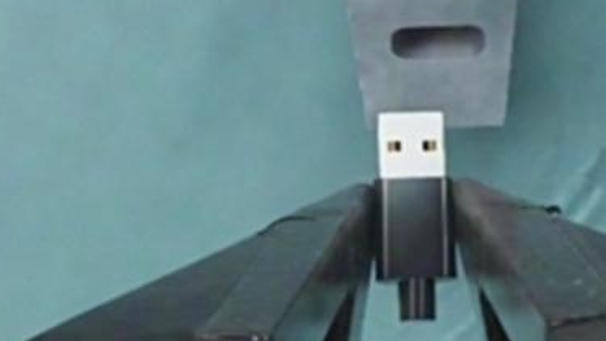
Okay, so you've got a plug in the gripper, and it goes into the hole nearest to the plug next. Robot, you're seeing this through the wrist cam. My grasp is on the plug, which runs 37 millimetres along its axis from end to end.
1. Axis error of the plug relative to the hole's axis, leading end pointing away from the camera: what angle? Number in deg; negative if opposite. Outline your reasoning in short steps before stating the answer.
If it were straight, the plug would be seen about 59° from end-on
It's seen about 72° from end-on
Its tail end leans 72 - 59 = 13° away from the camera, so its leading end points towards the camera
So: -13
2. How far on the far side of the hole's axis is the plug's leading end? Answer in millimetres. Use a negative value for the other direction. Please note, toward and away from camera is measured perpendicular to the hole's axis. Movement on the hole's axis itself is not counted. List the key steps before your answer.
Leading end at (410, 117), hole at (438, 42)
Gap along the axis ≈ 13.9 mm
Pushed straight in, it lands at (408, 53)
Its miss has a component of 9.1 px away from the camera
Scale that way ≈ 3.19 px/mm
Offset = 9.1 / 3.19 = 2.9 mm
So: +2.9
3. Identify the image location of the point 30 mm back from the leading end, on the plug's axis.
(416, 282)
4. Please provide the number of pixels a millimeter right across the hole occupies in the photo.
5.4
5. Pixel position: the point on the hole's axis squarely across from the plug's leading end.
(441, 107)
